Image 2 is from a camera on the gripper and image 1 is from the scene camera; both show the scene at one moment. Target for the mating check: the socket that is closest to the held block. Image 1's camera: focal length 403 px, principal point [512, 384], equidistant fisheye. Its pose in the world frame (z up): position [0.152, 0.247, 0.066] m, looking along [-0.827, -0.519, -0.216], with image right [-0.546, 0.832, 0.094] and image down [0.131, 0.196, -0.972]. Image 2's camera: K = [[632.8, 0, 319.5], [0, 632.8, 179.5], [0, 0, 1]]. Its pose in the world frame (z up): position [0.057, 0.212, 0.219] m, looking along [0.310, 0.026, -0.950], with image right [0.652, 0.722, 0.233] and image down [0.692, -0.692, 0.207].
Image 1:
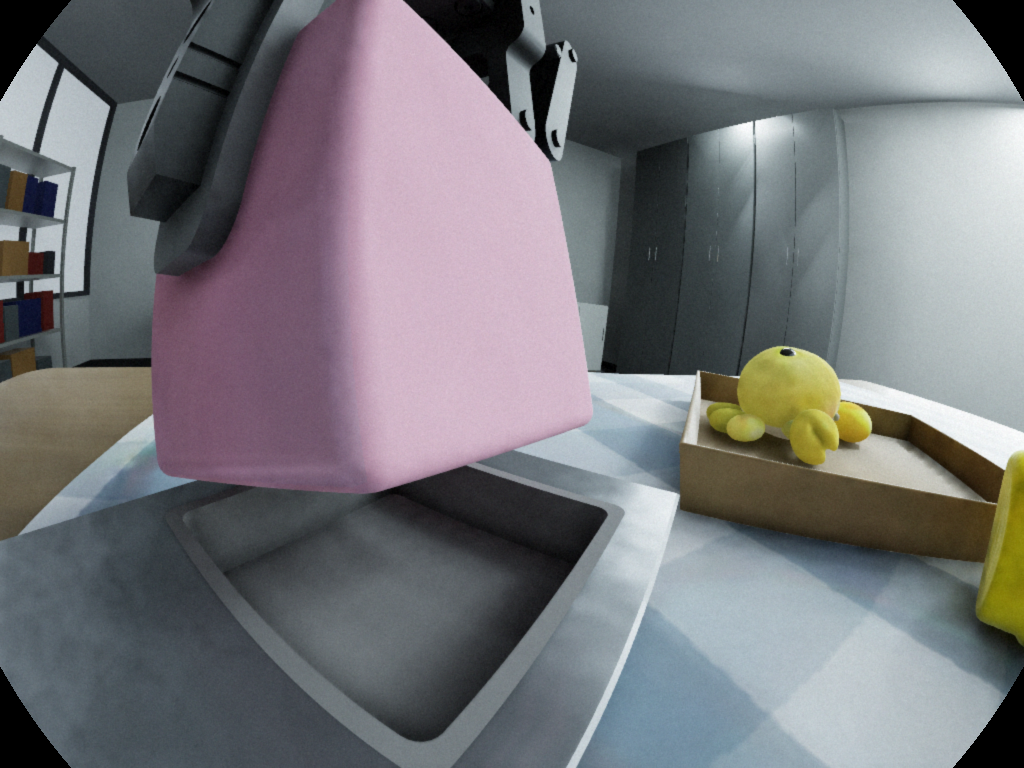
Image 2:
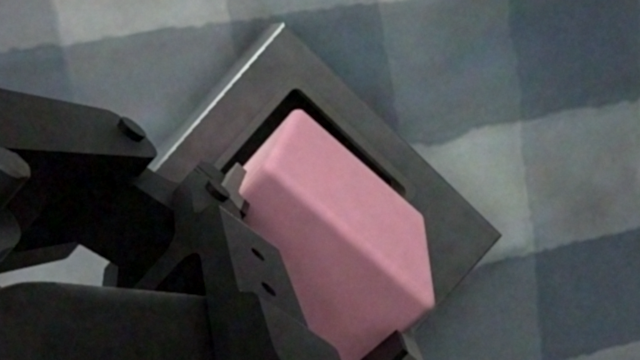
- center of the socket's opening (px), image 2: [300, 201]
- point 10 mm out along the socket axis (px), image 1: [395, 465]

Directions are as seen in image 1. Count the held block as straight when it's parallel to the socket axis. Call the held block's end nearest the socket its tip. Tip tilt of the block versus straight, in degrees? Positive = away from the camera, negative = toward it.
-20°

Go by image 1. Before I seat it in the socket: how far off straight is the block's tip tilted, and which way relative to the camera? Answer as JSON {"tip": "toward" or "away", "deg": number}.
{"tip": "toward", "deg": 20}
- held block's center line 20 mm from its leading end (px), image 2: [298, 249]

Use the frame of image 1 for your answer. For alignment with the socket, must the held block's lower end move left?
no

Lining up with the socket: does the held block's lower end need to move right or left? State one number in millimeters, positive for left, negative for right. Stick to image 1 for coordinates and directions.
-2.7

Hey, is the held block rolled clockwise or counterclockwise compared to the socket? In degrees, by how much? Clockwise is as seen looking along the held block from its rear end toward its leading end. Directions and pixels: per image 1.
3 degrees counterclockwise

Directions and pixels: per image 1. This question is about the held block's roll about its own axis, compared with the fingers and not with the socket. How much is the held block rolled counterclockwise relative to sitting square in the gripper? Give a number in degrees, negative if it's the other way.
+1
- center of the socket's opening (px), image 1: [396, 525]
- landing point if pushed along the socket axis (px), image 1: [378, 525]

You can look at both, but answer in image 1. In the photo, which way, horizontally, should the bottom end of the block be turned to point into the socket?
Left

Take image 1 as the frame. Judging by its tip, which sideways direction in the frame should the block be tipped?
Left
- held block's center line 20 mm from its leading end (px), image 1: [361, 314]
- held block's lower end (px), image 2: [307, 219]
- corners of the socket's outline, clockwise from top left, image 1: [178, 514], [392, 439], [611, 510], [425, 752]
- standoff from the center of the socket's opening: 11.2 mm
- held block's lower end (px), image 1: [376, 456]
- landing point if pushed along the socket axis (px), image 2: [300, 209]

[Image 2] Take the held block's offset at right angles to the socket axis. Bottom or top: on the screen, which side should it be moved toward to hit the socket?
top

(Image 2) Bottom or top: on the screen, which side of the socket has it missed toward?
bottom
